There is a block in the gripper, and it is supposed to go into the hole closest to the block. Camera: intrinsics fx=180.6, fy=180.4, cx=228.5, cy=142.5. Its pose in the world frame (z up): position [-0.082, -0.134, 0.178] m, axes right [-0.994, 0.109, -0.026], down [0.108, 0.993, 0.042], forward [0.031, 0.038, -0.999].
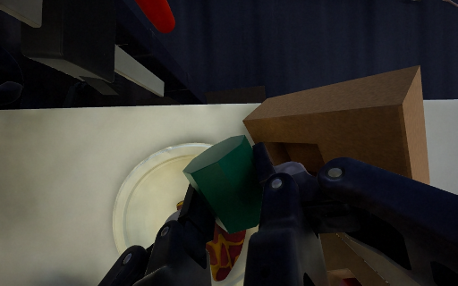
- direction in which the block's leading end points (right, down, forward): [0.73, -0.53, 0.43]
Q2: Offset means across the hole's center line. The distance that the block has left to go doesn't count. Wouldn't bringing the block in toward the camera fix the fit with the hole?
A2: No
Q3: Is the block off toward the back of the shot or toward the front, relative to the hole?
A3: Toward the front
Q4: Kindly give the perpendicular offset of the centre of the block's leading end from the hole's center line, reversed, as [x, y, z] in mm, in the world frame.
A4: [-15.7, 17.7, 4.1]
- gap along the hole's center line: 20.1 mm
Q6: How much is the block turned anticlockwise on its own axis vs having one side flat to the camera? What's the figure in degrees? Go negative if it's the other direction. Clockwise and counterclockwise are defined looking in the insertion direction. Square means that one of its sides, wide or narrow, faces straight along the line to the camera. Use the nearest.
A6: -24
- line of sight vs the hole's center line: 56°
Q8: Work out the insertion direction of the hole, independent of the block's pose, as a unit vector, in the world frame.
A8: [-0.71, -0.52, -0.48]
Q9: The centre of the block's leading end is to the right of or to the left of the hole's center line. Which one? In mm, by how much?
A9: 23.8 mm left
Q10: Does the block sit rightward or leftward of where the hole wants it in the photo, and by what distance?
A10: Leftward, 23.8 mm
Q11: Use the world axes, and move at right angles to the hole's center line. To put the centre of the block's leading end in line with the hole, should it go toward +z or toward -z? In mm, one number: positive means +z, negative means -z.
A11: 4.1
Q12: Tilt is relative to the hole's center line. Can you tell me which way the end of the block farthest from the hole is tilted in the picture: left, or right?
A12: Left
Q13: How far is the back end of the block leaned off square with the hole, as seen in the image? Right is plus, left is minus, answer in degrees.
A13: -6°
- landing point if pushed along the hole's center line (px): (269, 143)
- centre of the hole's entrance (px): (297, 167)
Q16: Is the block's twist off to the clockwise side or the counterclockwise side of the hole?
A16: counterclockwise
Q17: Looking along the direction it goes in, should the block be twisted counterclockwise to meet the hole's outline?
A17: No.
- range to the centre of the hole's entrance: 12.9 cm
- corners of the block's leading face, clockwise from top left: (230, 136), (246, 134), (276, 189), (257, 185)
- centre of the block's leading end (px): (252, 162)
